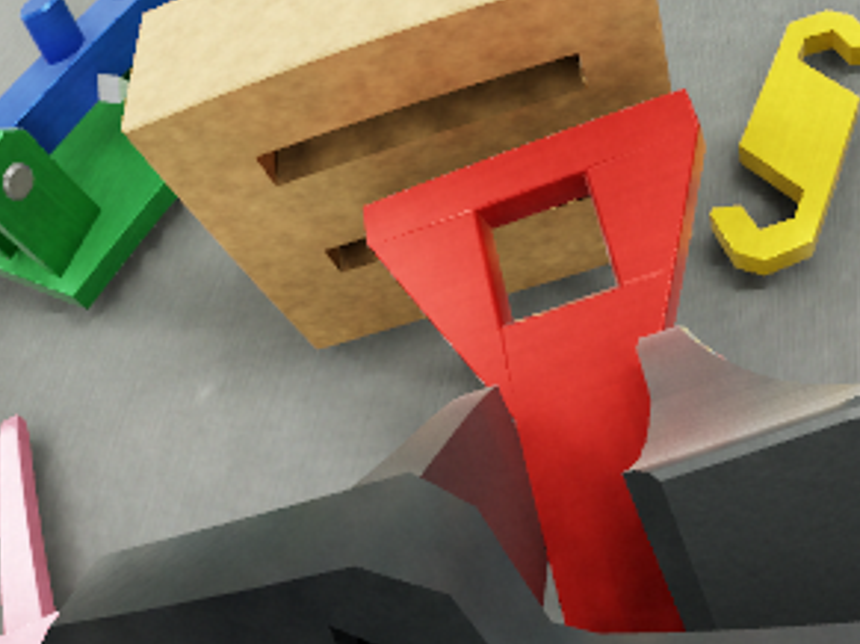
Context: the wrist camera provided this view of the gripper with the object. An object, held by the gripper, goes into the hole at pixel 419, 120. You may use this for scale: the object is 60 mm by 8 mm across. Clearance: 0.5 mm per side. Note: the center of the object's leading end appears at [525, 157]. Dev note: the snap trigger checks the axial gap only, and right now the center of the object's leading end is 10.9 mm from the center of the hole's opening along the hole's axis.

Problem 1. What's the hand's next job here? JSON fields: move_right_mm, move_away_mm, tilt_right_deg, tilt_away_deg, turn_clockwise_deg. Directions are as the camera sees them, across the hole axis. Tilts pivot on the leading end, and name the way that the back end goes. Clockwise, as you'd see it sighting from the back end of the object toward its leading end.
{"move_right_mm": -17.1, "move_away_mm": -3.0, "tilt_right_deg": -1, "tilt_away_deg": -7, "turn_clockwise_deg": 6}
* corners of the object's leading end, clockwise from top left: [361, 205], [685, 86], [692, 111], [380, 225]
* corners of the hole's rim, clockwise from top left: [254, 157], [579, 52], [588, 87], [276, 186]
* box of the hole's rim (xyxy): [254, 52, 588, 186]
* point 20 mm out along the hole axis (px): [431, 206]
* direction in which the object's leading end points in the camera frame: [-0.25, -0.86, 0.44]
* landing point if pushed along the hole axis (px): [514, 113]
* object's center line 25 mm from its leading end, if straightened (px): [553, 274]
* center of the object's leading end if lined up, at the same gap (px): [425, 165]
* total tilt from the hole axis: 7°
